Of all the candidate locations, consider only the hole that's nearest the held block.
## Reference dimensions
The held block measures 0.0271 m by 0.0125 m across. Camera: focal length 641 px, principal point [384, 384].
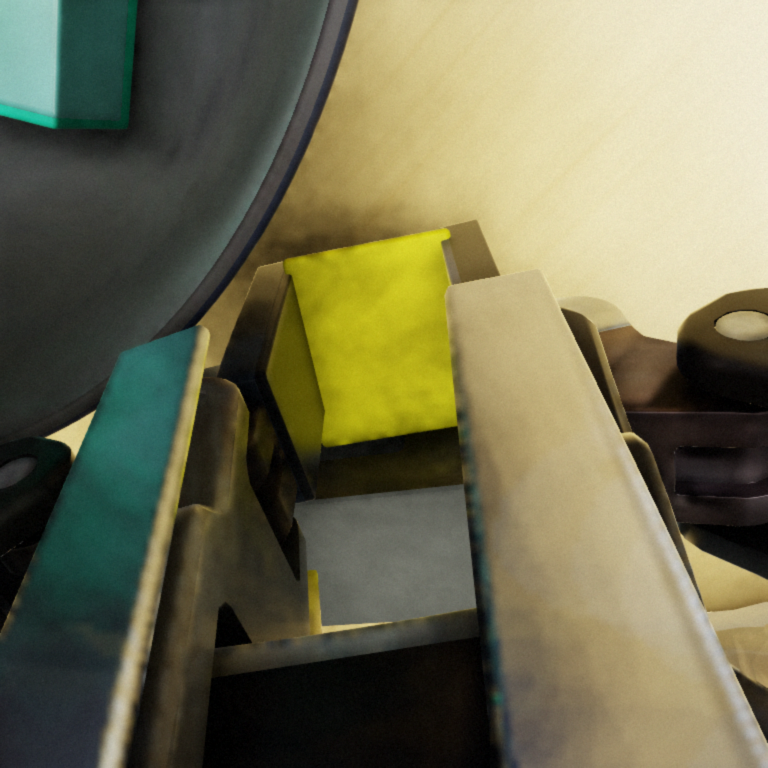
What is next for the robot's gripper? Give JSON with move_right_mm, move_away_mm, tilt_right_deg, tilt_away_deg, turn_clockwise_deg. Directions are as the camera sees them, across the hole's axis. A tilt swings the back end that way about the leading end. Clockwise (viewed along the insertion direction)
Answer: {"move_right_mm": -13.5, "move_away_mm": 6.5, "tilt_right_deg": -3, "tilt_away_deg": -12, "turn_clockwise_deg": 7}
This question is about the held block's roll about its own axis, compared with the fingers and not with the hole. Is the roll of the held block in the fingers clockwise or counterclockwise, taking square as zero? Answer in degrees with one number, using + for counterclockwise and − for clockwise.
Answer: 1
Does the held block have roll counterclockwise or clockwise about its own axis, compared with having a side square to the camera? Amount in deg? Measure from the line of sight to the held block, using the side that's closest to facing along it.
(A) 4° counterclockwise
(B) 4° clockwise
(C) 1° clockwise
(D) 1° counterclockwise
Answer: B
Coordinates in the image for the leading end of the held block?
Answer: [402, 426]
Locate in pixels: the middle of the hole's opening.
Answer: [328, 438]
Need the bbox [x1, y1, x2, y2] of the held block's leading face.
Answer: [322, 404, 482, 449]
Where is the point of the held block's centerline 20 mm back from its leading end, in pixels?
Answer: [381, 314]
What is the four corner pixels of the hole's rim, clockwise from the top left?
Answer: [265, 428], [410, 409], [402, 451], [239, 470]
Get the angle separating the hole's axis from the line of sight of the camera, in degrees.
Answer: 63
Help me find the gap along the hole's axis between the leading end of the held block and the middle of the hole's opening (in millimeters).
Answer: 2.0
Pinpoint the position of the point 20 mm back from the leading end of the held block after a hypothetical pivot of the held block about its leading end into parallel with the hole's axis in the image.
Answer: [377, 320]
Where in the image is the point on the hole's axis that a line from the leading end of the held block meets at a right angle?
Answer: [325, 429]
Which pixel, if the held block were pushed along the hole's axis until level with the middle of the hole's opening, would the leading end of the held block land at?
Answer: [404, 436]
